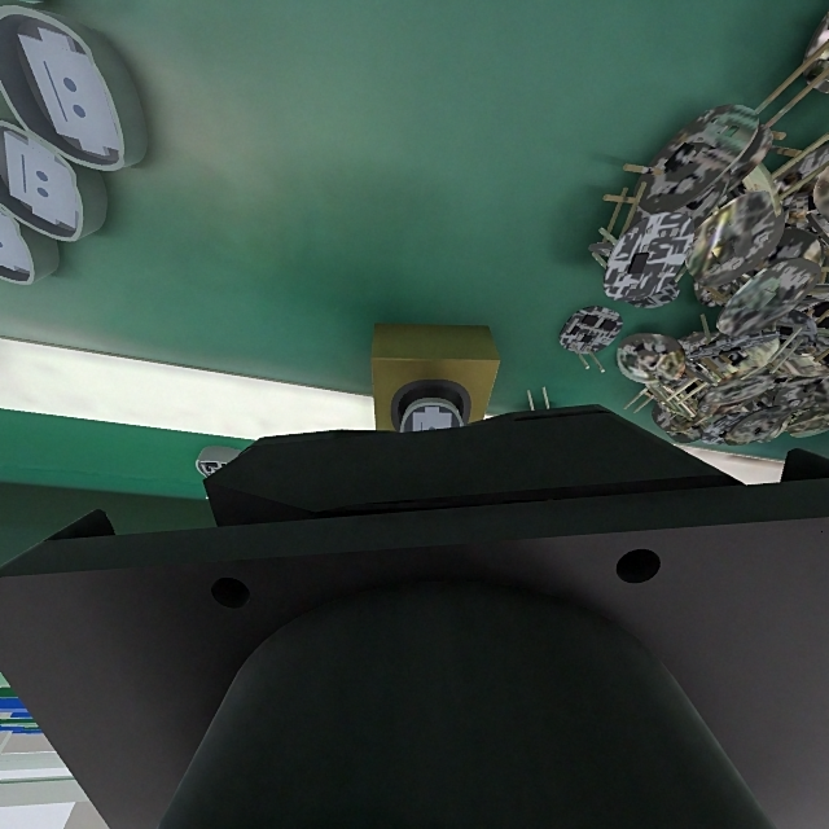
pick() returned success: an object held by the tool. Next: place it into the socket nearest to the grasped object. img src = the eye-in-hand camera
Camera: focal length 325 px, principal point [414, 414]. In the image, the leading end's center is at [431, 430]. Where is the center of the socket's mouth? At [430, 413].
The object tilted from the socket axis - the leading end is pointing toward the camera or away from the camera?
away

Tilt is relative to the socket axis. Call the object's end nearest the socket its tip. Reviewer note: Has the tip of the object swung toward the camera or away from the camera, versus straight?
The tip has swung 32° away from the camera.

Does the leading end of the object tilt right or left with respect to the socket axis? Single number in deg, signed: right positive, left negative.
1

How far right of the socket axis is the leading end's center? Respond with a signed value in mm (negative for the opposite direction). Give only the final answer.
-0.2
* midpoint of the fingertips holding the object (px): [433, 444]
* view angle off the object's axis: 17°
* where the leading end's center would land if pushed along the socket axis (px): [430, 414]
